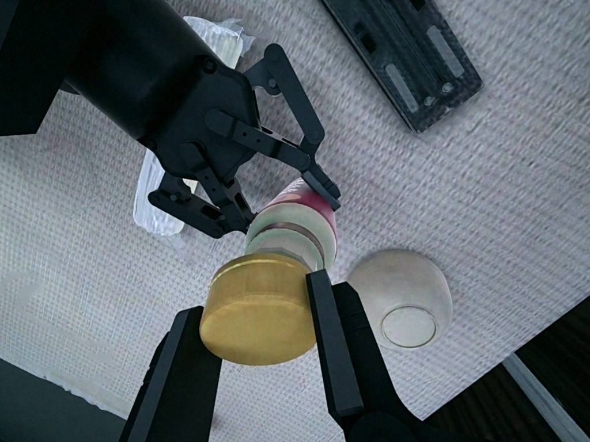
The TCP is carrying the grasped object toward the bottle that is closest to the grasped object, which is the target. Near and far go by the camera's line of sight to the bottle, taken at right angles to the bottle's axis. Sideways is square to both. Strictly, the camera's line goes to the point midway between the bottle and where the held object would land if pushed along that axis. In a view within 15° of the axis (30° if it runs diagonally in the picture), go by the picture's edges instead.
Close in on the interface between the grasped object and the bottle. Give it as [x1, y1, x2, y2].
[200, 230, 370, 400]
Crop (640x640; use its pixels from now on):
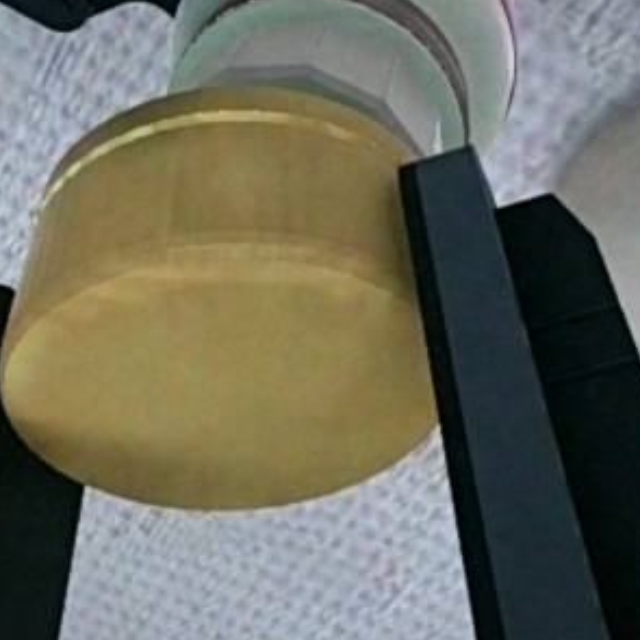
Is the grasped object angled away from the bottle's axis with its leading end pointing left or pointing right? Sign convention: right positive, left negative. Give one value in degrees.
-16
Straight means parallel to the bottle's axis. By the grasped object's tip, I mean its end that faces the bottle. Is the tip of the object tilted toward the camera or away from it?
toward
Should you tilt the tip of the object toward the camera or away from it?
away
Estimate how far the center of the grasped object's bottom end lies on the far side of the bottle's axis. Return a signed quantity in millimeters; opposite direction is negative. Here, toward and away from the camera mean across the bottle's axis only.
-0.7
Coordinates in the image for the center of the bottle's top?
[287, 204]
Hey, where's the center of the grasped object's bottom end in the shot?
[242, 232]
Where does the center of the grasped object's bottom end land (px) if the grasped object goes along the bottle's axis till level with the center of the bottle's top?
[262, 187]
